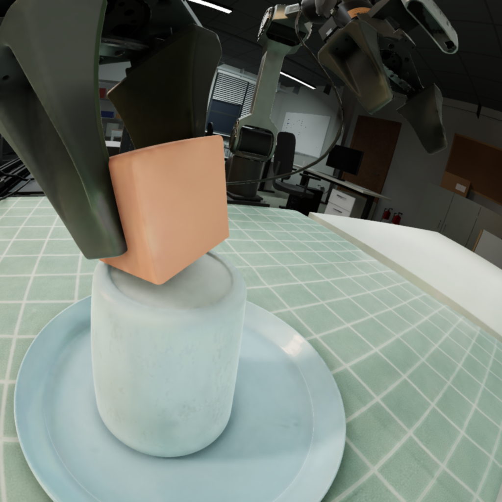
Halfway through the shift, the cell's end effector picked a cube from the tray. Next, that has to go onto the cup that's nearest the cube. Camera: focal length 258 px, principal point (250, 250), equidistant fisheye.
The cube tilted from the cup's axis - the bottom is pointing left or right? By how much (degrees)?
right, 16.9 deg
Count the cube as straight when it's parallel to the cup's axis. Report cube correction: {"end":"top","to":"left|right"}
{"end":"top","to":"right"}
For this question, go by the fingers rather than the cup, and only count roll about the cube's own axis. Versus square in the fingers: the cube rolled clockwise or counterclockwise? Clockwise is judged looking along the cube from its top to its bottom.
clockwise
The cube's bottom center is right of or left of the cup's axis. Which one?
left
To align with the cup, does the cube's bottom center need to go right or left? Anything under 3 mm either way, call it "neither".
right
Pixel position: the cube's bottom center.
(163, 246)
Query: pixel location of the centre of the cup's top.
(171, 270)
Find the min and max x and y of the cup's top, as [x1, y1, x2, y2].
[94, 238, 246, 324]
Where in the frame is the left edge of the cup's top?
(96, 262)
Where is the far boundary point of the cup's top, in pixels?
(173, 239)
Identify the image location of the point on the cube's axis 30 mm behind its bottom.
(147, 158)
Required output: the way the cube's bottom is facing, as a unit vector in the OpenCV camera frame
[0.06, 0.90, 0.44]
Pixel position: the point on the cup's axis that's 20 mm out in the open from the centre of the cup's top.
(177, 218)
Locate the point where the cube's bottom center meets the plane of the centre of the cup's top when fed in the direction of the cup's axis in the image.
(161, 269)
